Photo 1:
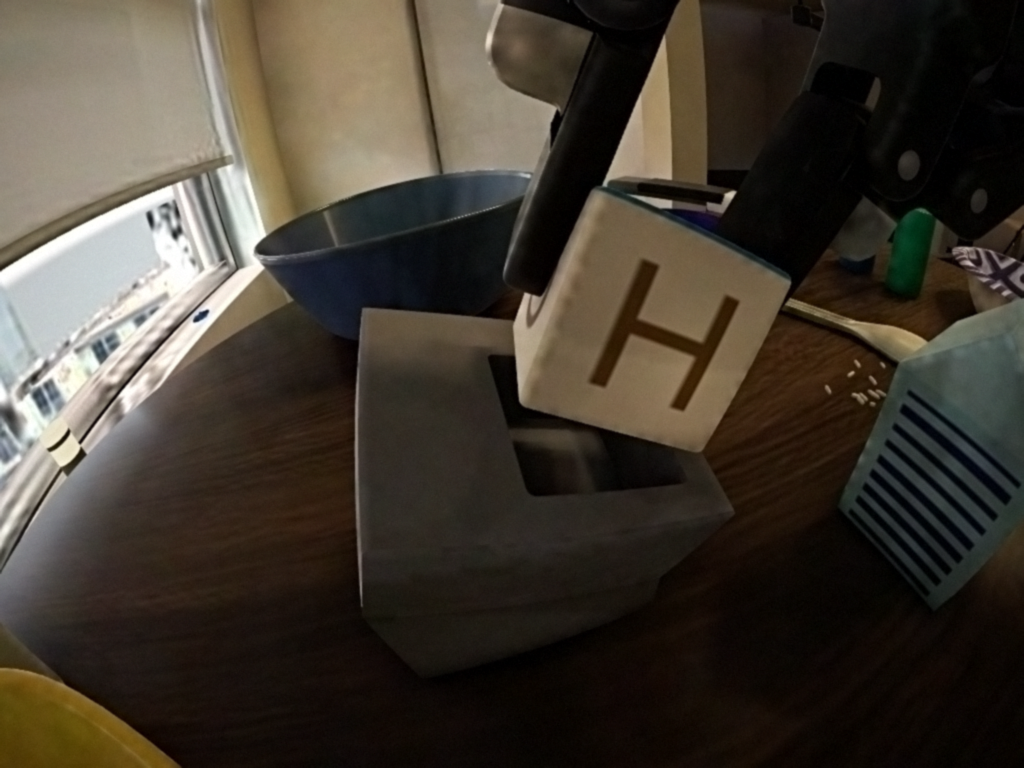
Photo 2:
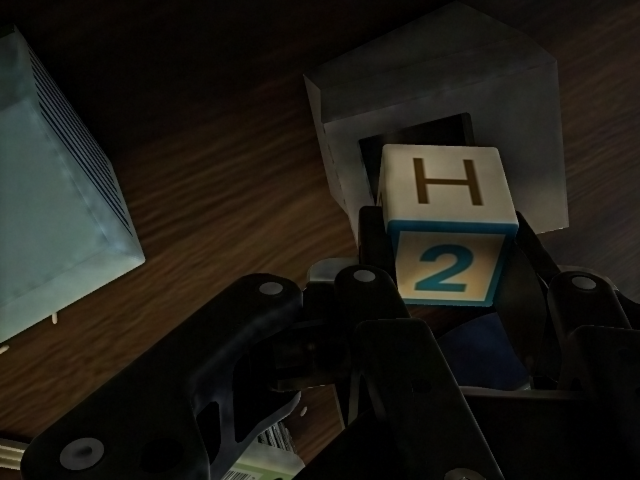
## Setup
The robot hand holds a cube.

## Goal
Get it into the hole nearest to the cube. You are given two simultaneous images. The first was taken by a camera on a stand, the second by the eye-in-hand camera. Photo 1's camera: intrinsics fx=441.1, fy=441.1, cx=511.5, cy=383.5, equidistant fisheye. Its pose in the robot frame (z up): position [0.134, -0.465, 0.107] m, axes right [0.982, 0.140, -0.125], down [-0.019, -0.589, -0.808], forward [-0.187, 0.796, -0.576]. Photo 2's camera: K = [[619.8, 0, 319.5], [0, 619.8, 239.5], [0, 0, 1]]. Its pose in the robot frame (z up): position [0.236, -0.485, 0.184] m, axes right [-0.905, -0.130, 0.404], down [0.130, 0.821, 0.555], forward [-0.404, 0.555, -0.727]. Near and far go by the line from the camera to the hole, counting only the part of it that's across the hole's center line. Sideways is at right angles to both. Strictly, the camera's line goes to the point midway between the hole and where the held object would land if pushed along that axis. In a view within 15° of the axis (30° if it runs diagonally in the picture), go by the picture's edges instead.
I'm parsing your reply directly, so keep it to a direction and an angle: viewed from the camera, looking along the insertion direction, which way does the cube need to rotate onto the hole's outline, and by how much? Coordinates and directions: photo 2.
counterclockwise 16°
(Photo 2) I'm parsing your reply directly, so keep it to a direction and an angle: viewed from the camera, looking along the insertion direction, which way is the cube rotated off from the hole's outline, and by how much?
clockwise 16°
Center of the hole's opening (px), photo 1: (587, 417)
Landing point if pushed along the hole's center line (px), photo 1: (580, 417)
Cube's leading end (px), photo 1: (597, 385)
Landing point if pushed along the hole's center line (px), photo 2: (427, 175)
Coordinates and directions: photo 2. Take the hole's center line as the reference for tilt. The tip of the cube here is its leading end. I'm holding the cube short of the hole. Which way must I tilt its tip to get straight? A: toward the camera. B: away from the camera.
B
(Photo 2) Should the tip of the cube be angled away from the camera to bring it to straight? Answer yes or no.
yes
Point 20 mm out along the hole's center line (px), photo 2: (433, 209)
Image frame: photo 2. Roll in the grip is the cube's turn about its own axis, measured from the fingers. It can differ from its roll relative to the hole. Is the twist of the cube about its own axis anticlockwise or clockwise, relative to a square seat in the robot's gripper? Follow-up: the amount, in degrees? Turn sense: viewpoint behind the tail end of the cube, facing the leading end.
0°
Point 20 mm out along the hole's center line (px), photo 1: (634, 331)
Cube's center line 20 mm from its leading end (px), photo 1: (644, 278)
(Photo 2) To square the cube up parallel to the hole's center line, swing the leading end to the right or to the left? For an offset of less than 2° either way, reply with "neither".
Left
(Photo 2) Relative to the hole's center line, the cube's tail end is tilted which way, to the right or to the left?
Left
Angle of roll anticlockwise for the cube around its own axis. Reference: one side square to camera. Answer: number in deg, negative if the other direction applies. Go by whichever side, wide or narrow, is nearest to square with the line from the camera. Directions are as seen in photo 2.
-14
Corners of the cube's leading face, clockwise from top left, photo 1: (511, 328), (647, 371), (702, 457), (516, 408)
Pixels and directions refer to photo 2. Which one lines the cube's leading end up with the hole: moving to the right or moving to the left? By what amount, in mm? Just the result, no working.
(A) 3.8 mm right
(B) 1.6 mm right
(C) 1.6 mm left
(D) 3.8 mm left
C
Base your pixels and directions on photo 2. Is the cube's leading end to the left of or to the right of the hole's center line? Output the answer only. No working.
Right
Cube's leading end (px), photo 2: (432, 187)
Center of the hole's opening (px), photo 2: (422, 176)
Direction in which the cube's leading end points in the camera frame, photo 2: [0.03, -0.71, 0.70]
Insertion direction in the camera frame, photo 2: [-0.01, -0.53, 0.85]
